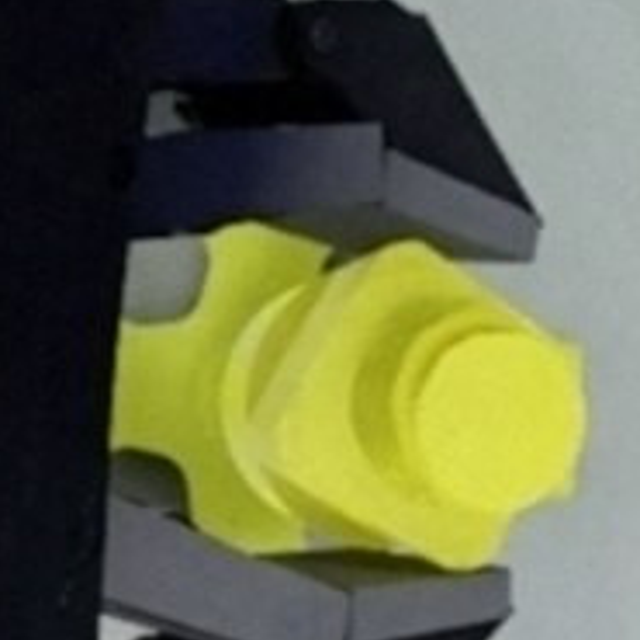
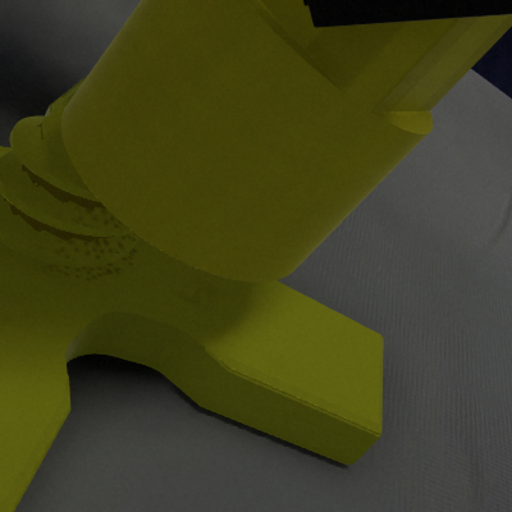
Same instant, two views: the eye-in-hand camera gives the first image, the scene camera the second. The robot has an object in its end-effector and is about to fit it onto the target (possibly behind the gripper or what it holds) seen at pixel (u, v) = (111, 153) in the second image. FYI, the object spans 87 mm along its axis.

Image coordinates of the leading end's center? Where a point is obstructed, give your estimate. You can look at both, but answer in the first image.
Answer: (336, 404)
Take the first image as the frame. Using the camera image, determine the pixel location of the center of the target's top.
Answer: (265, 399)
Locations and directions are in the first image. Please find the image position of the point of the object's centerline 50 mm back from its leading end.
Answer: (408, 407)
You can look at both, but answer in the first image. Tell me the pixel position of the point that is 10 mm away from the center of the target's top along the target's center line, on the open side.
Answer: (267, 399)
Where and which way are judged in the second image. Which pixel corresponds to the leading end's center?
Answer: (197, 185)
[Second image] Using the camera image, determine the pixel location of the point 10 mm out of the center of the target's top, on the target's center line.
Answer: (139, 104)
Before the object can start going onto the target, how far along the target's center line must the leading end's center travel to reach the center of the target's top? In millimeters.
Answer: 2.4 mm
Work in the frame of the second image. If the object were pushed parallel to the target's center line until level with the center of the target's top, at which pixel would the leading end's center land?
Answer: (190, 196)
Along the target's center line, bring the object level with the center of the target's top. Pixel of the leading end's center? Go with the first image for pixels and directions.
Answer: (335, 404)
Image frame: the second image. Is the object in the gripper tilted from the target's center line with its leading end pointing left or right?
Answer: left
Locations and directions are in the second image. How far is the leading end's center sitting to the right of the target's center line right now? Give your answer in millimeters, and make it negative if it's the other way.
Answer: 12.6
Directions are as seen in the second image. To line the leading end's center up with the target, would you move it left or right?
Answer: left
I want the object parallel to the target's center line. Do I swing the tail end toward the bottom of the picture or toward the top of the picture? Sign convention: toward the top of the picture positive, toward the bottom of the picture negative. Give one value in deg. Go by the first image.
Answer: 0
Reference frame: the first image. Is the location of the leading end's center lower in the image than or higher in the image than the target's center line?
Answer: lower
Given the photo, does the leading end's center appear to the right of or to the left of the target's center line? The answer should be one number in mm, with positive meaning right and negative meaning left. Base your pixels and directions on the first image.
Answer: 12.6
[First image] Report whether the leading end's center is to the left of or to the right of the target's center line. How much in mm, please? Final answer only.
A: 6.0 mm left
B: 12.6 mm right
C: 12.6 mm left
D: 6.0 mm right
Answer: B
